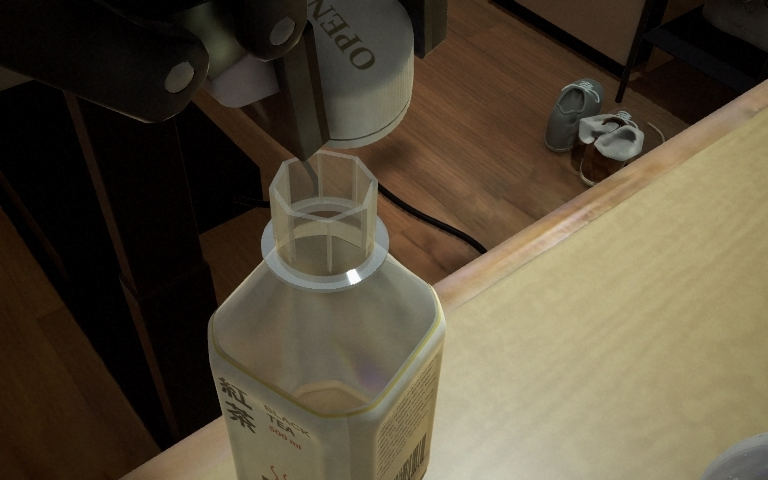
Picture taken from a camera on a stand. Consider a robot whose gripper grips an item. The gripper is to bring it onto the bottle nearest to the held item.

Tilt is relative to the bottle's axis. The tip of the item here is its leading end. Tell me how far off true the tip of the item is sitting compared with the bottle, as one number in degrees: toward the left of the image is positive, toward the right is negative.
-2°
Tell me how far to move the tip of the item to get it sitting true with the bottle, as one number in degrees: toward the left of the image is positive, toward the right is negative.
2°
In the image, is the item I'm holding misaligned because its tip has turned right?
Yes
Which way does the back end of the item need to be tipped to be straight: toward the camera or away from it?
The back end needs to be tipped away from the camera.
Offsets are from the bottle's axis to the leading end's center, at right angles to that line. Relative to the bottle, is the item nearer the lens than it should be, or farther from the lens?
Farther
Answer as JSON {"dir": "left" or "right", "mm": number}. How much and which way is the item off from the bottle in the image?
{"dir": "right", "mm": 4.8}
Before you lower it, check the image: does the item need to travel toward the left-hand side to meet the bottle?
Yes
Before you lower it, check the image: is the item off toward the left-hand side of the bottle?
No
